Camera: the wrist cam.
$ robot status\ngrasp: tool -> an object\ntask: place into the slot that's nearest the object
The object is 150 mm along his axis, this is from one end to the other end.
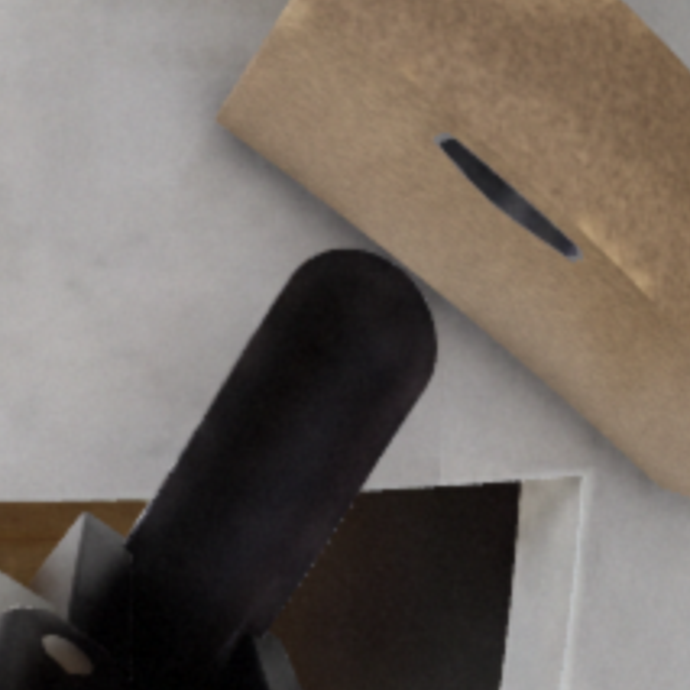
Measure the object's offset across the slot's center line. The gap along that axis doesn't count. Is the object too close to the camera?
Yes.

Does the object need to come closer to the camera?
No.

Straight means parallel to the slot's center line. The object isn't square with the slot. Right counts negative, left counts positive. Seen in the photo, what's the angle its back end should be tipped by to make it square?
3°

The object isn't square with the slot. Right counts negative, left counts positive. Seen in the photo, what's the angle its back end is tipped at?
-3°

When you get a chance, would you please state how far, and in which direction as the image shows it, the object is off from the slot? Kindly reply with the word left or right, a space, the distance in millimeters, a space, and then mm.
left 8.6 mm

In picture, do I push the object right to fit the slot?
Yes

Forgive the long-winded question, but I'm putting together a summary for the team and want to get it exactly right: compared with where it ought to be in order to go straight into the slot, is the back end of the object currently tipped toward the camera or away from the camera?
Toward

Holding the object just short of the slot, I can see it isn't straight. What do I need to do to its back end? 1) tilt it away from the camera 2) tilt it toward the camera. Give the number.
1
